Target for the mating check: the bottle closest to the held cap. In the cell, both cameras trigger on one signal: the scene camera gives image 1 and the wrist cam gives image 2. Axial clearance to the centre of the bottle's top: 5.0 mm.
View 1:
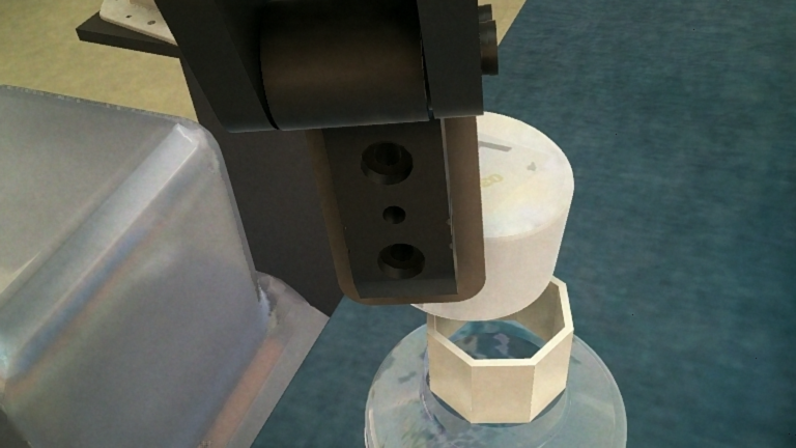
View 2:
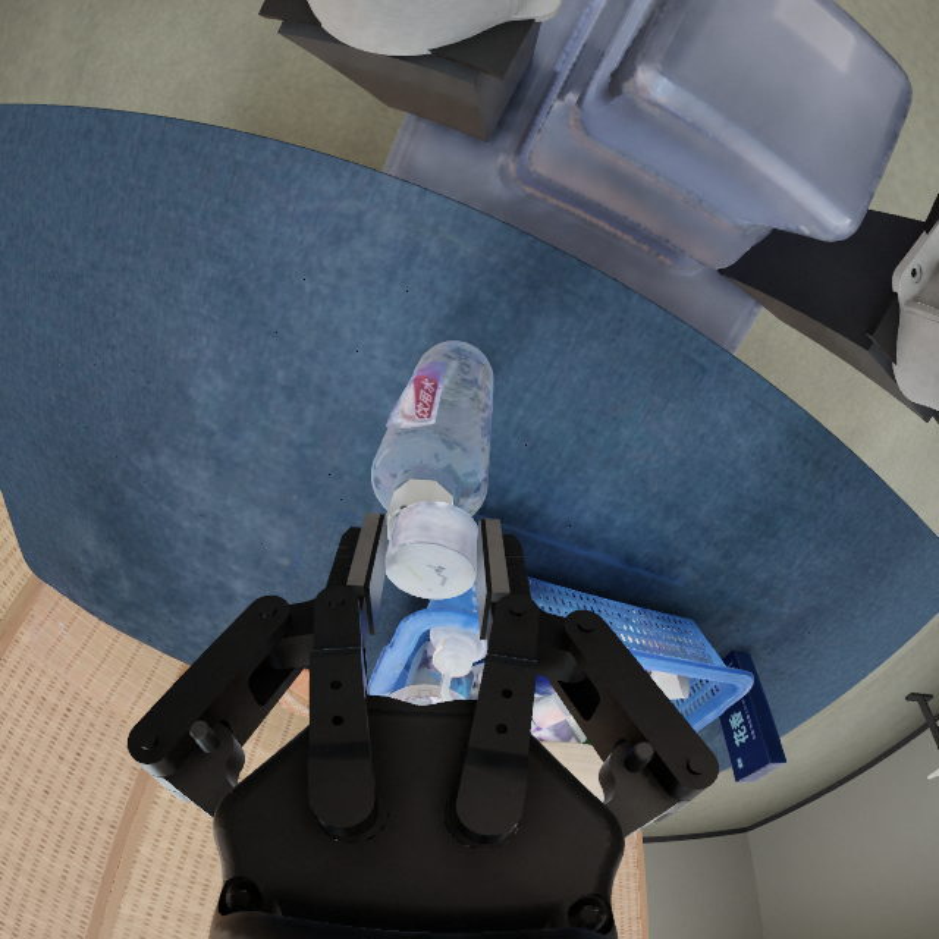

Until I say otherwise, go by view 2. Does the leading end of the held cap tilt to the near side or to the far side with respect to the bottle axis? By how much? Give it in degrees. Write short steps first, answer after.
Leading end at [436, 530]
20 mm back along its center line: [429, 571]
If it were straight, that would be at [429, 567]
The difference has a component of 4.1 px to the far side
At about 1.94 px/mm, that's 4.1 / 1.94 = 2.1 mm
Its back end leans asin(2.1 / 20) = 6° that way, so its leading end points to the near side
So: 6 degrees to the near side
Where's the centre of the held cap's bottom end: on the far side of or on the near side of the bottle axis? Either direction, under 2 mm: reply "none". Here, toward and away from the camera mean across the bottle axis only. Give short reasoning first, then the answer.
View 2: leading end at [436, 530], bottle at [416, 531]
View 1: leading end at [463, 255], bottle at [497, 307]
Let g be the gap along the axis, d the offset away from view 2's camera, and s the offset to the right in view 2
s ≈ 7.6 mm
In view 2 it looks -2.1 mm out along the axis: 0.67 g + 0.74 d - 0.02 s = -2.1
In view 1 it looks -6.5 mm across the axis (right is positive): 1.0 d + 0.08 s = -6.5
Solving: g = 4.9 mm, d = -7.1 mm
So: Near side
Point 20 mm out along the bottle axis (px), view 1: [499, 227]
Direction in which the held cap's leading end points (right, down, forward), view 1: [-0.03, 0.72, 0.69]
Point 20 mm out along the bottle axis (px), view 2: [408, 566]
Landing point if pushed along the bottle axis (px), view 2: [437, 522]
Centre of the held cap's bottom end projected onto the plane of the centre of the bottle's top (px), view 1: [463, 273]
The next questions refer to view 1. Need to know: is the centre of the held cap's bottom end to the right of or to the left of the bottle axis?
Left
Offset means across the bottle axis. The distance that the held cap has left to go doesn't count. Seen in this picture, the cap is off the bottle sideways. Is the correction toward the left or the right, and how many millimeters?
Toward the right, 6.2 mm
